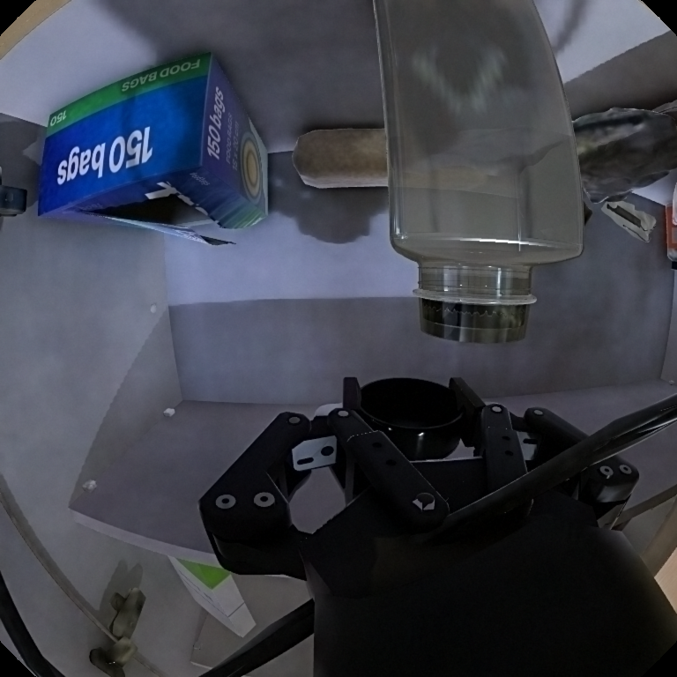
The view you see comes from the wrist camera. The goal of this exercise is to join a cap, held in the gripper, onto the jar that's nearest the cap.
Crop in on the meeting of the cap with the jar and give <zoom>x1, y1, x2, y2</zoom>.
<zoom>200, 130, 600, 530</zoom>
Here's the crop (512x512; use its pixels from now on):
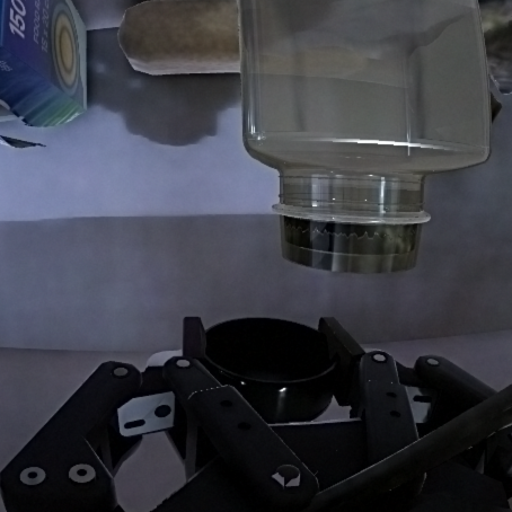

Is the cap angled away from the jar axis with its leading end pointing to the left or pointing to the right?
Right

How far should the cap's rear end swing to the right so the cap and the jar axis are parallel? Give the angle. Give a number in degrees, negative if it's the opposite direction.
3

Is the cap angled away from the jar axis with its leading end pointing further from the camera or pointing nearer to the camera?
Nearer

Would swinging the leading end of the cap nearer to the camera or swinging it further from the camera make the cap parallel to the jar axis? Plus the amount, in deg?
2° further

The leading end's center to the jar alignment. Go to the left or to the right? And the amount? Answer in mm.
26.9 mm right

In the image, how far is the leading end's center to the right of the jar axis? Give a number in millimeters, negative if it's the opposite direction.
-26.9

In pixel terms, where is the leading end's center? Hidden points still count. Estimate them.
(269, 344)

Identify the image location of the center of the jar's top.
(349, 257)

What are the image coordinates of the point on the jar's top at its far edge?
(344, 245)

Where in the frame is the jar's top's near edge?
(355, 274)

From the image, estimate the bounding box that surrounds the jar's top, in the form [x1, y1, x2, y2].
[281, 244, 415, 274]

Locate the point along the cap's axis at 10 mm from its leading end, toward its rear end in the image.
(266, 367)

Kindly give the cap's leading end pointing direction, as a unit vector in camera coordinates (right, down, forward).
[0.02, -0.96, -0.28]

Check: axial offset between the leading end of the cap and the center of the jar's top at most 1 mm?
No

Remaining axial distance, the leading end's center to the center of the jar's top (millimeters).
34.5 mm

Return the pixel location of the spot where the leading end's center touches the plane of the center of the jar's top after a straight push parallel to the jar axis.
(273, 254)

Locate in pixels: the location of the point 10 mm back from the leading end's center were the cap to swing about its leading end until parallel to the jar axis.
(268, 368)
